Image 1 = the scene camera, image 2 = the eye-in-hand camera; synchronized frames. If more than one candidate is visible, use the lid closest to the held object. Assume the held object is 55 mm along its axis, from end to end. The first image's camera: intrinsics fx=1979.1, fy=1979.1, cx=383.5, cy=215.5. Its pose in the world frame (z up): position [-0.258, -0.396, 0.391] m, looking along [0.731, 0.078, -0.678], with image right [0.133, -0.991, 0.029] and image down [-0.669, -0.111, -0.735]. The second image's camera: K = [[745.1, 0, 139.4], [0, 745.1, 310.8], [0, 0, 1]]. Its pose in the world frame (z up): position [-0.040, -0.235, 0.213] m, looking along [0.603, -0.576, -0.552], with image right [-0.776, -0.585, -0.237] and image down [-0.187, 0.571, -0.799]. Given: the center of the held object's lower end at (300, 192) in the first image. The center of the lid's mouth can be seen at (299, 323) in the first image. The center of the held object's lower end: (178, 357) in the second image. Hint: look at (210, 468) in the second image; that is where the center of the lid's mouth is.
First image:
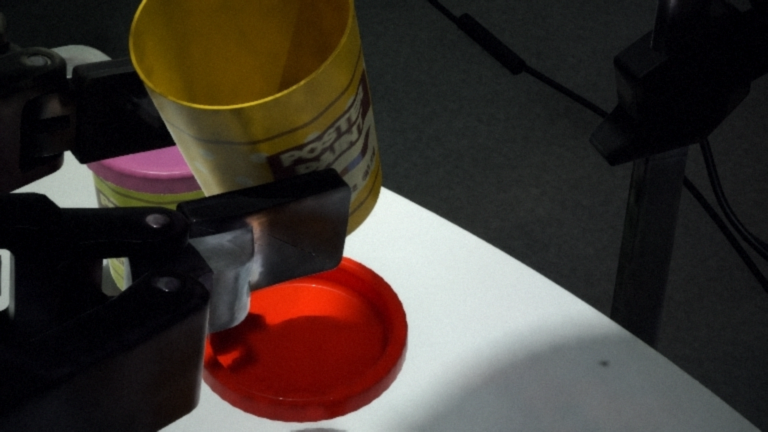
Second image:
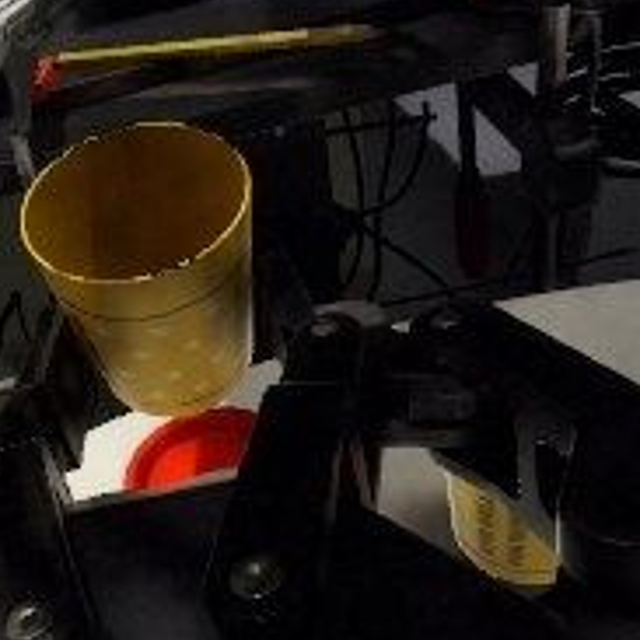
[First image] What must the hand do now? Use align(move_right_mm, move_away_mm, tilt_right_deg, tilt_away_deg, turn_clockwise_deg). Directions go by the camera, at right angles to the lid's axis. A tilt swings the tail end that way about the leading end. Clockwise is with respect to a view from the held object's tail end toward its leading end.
align(-0.3, -0.7, 12, 9, 0)
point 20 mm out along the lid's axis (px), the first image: (299, 262)
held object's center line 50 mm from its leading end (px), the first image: (247, 39)
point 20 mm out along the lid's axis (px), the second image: (196, 417)
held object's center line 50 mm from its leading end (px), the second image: (139, 214)
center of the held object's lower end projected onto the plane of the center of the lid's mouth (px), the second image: (208, 467)
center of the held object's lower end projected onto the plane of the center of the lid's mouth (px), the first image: (300, 320)
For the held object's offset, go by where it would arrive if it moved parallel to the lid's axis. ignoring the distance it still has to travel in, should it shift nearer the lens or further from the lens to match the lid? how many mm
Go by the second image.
nearer the lens, 0.6 mm
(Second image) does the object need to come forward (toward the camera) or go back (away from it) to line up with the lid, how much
forward, 0.6 mm
